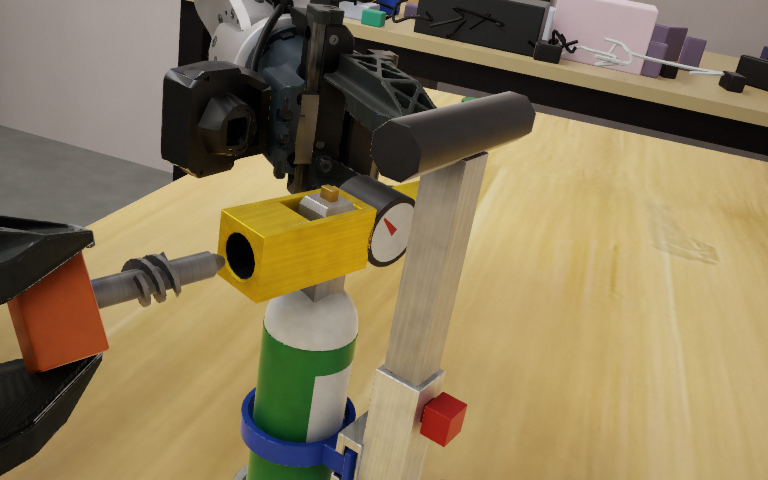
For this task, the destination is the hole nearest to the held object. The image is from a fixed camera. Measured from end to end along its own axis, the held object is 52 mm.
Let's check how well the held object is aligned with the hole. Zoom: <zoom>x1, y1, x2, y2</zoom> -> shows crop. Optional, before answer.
<zoom>90, 110, 310, 330</zoom>
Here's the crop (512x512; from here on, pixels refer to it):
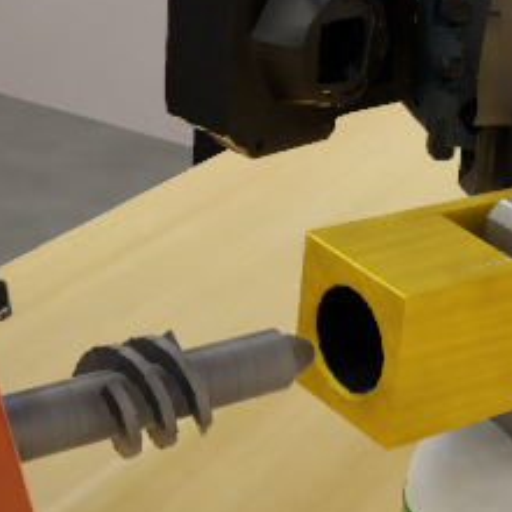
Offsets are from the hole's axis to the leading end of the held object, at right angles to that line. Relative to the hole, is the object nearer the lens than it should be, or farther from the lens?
Nearer
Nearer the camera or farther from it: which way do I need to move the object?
Farther from it.
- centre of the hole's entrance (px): (346, 340)
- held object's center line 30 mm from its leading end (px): (55, 417)
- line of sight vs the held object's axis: 59 degrees
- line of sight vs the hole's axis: 57 degrees
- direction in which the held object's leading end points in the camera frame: [0.70, -0.21, 0.68]
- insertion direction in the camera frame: [0.69, -0.21, 0.69]
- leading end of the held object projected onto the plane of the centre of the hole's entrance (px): (355, 337)
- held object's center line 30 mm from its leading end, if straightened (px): (58, 419)
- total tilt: 1 degree
